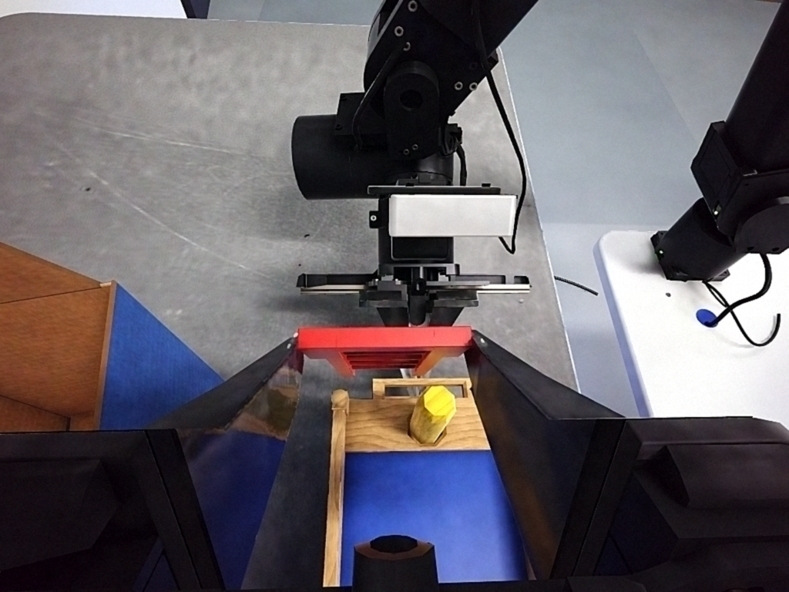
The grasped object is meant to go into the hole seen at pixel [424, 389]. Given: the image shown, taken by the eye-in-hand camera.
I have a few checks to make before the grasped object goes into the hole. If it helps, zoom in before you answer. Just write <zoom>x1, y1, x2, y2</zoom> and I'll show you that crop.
<zoom>270, 130, 550, 410</zoom>
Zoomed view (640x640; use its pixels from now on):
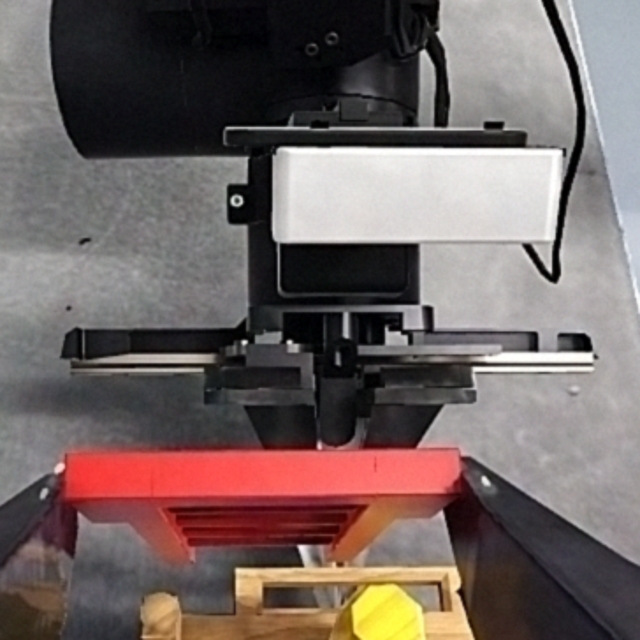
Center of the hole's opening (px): [353, 593]
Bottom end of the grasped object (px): [259, 550]
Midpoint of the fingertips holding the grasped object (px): [264, 497]
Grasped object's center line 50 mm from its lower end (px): [261, 523]
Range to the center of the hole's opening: 24.0 cm
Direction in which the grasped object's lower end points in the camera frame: [-0.04, 0.30, 0.95]
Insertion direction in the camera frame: [-0.03, 0.50, 0.87]
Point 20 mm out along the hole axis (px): [361, 569]
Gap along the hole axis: 10.9 mm
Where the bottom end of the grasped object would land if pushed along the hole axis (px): [258, 564]
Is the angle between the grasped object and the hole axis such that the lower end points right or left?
Left
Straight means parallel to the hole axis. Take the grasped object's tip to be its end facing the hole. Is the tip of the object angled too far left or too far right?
Too far left
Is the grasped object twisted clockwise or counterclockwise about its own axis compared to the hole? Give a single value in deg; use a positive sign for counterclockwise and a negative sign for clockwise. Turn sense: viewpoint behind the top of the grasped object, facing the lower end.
0
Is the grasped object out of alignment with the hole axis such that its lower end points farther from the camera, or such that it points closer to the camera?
Farther
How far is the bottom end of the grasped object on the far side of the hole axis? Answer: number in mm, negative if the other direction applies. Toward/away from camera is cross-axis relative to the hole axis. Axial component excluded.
2.8
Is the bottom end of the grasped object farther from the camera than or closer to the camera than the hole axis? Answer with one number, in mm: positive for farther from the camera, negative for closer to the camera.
2.8
